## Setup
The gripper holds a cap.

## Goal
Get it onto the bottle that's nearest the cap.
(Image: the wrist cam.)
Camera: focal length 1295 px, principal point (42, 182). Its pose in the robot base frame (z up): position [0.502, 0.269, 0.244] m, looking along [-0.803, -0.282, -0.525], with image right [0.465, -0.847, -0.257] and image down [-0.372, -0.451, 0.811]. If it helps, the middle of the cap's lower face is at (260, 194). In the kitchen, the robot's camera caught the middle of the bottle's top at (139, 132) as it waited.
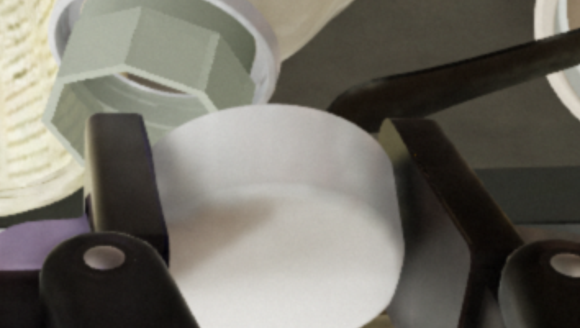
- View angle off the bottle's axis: 55°
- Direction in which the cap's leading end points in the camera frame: [0.06, -0.76, 0.65]
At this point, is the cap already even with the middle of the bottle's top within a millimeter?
No
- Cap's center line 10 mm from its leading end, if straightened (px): (247, 259)
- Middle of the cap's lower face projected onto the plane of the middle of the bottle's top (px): (271, 139)
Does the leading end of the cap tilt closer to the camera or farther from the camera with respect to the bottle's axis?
Farther
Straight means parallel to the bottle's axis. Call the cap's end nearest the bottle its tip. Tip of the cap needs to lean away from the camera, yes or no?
No
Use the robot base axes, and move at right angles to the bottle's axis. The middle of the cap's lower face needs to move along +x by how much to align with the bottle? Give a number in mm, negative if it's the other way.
-13.0
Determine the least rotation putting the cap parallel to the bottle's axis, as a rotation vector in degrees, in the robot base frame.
[-6, -12, 0]
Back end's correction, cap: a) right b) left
b
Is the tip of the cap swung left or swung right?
It's swung left.
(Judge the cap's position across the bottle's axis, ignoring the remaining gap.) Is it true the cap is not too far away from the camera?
Yes
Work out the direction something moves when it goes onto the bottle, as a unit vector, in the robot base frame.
[0.00, 0.00, -1.00]
